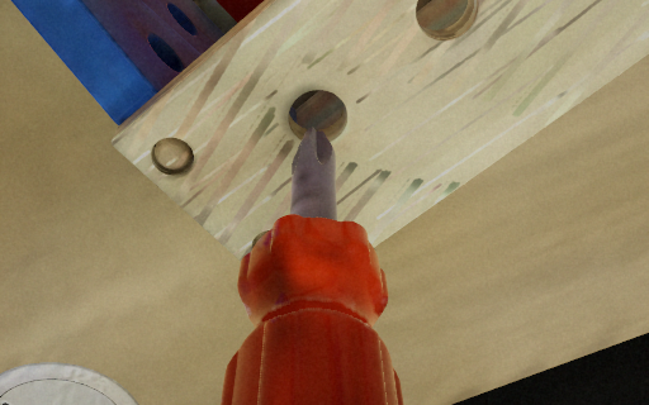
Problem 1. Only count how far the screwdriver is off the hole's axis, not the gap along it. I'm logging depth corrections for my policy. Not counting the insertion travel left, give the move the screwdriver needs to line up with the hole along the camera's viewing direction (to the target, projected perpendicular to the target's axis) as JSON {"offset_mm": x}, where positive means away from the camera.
{"offset_mm": -2.3}
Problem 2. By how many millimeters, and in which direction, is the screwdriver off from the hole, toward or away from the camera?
2.3 mm away from the camera
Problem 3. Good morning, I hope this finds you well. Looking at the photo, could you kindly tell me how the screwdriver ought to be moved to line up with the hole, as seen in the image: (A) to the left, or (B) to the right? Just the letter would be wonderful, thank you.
B
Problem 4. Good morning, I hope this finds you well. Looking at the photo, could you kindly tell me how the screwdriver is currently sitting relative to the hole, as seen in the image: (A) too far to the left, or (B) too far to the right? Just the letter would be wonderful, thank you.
A
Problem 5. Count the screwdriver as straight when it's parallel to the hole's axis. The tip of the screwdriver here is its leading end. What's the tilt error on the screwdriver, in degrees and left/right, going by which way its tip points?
4° right
